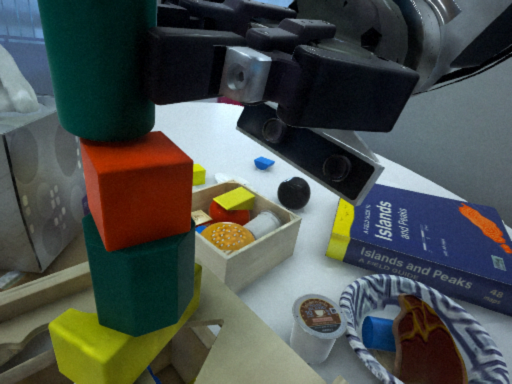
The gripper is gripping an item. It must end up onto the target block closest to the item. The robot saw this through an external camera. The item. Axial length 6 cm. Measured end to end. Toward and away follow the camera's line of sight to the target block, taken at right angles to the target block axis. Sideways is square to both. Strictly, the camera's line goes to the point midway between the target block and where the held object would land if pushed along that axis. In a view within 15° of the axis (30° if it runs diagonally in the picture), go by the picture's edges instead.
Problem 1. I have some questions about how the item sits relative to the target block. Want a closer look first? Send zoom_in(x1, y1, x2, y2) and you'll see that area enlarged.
zoom_in(0, 0, 290, 290)
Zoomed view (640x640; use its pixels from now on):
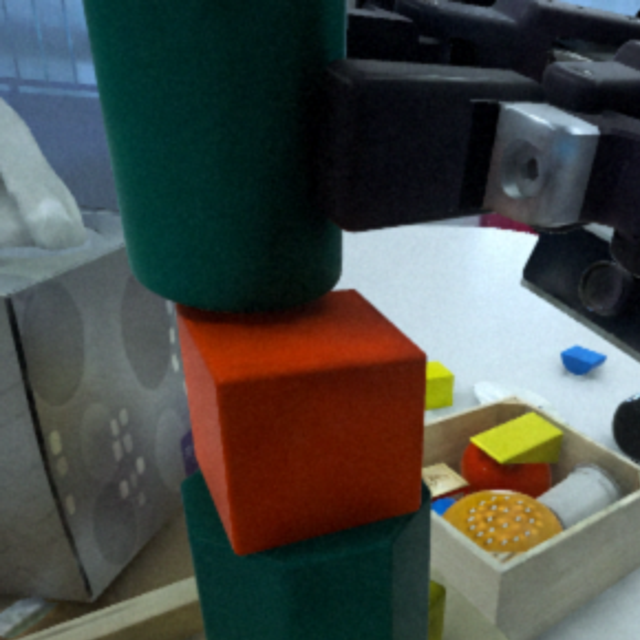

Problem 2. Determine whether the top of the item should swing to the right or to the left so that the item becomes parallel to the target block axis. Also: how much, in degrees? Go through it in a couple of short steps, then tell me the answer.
Leading end at [241, 268]
30 mm back along its center line: [225, 64]
If it were straight, that would be at [225, 59]
The difference has a component of 1.6 px to the right
At about 8.14 px/mm, that's 1.6 / 8.14 = 0.2 mm
Its top leans asin(0.2 / 30) = 0° that way
So: 0 deg

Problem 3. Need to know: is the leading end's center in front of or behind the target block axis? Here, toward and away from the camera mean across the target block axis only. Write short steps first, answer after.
Leading end at [241, 268], target block at [298, 324]
Gap along the axis ≈ 3.5 mm
Pushed straight on, it lands at [243, 289]
Its miss has a component of 34.0 px away from the viewer
Scale that way ≈ 2.22 px/mm
Offset = 34.0 / 2.22 = 15.3 mm
So: Behind

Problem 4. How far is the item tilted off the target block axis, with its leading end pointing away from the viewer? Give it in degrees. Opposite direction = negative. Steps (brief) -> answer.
If it were straight, the item would be seen about 73° from end-on
It's seen about 64° from end-on
Its top leans 73 - 64 = 9° toward the viewer, so its leading end points away from the viewer
So: 9

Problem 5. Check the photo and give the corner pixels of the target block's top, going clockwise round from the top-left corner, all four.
[171, 297], [356, 286], [430, 352], [215, 378]

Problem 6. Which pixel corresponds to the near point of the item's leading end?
[242, 317]

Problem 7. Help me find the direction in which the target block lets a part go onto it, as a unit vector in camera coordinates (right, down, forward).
[-0.14, 0.87, 0.47]

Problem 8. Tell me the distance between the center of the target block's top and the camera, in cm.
11.1 cm

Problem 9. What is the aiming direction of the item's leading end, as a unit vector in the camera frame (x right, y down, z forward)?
[-0.20, 0.79, 0.58]

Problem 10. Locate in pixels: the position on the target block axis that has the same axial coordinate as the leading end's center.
[297, 301]
